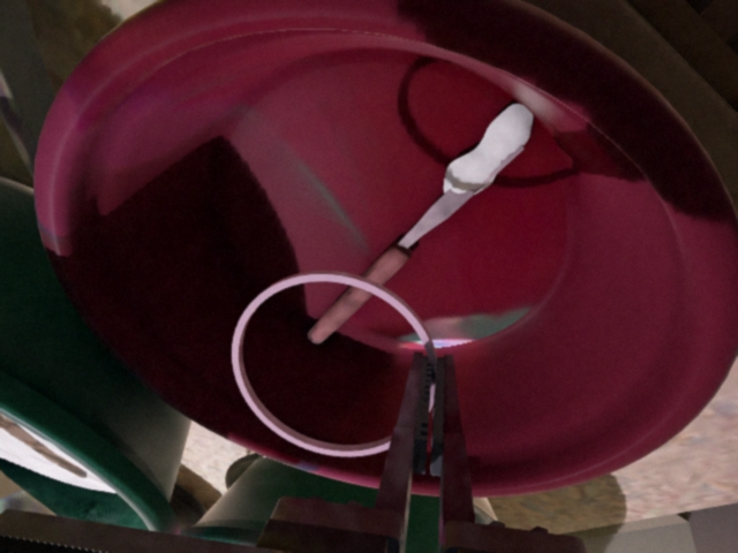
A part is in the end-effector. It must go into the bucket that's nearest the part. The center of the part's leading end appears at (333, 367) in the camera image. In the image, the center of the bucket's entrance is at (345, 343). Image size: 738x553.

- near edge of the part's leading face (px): (366, 278)
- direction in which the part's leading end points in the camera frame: [0.16, -0.36, 0.92]
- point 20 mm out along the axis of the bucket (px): (334, 377)
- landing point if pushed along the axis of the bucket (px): (351, 316)
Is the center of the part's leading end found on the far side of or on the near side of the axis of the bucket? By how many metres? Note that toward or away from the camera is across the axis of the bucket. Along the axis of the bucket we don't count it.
near side, 0.0209 m
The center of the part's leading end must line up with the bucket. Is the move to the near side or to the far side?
far side
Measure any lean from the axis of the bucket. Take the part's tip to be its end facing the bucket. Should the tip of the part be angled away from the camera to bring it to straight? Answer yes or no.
no
